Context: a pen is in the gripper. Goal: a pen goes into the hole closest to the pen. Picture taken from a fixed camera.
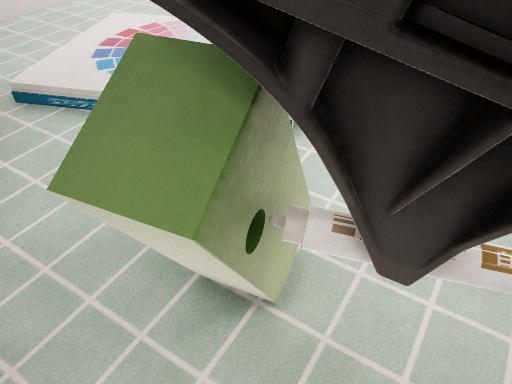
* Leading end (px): (269, 218)
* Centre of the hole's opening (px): (255, 231)
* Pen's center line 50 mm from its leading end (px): (411, 249)
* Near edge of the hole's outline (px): (248, 229)
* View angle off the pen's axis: 87°
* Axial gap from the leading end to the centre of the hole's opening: 3 mm
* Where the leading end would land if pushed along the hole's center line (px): (262, 216)
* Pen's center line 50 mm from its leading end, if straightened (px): (414, 262)
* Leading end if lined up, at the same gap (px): (262, 233)

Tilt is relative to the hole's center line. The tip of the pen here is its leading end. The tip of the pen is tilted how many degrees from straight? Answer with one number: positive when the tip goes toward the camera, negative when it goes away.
+13°

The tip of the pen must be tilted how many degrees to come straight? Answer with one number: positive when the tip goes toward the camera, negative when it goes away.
-13°

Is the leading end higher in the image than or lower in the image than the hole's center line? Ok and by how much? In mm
Higher, 6 mm

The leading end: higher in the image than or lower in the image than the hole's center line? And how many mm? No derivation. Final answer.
Higher, 6 mm

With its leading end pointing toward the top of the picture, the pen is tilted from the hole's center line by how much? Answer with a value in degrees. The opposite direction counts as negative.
-5

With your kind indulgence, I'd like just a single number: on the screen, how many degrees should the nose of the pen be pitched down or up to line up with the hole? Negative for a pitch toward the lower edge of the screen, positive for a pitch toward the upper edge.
+5°
